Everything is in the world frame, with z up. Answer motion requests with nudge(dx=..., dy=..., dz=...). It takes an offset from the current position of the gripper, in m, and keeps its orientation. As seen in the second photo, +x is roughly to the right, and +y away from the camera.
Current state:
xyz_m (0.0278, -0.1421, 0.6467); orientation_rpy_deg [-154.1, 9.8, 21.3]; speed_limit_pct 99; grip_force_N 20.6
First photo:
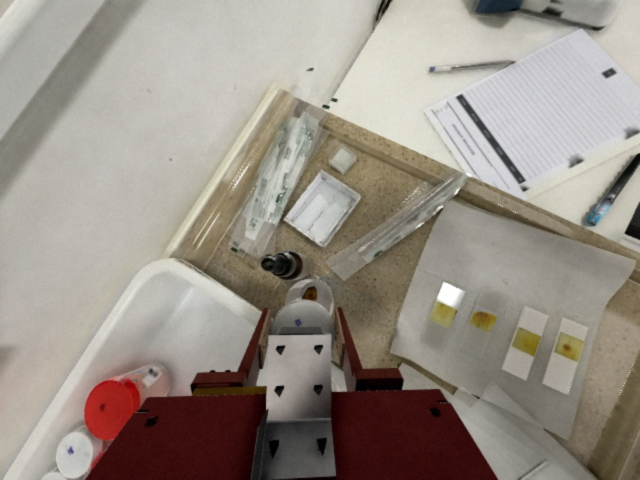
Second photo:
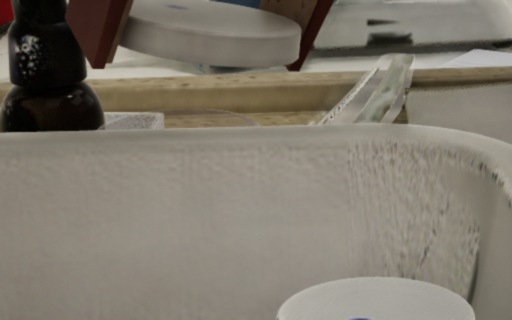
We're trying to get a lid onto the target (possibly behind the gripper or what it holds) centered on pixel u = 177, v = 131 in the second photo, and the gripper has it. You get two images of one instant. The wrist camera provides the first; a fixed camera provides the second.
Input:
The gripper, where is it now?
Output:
(0.0278, -0.1421, 0.6467)
